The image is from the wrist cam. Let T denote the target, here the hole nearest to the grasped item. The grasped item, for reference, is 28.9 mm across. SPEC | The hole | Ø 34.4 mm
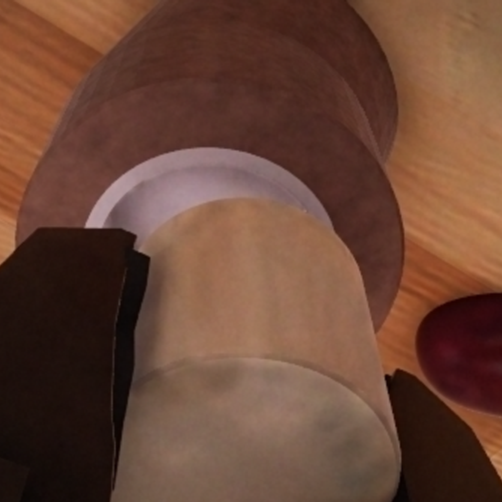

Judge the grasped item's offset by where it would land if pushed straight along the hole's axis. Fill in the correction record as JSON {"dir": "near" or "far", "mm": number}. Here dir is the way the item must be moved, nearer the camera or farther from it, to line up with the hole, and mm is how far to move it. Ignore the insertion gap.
{"dir": "far", "mm": 9.9}
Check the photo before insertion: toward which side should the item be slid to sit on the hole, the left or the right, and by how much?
The left, 4.7 mm
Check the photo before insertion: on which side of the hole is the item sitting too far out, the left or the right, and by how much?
The right, 4.7 mm
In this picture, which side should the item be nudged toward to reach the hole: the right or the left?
It should be nudged toward the left.
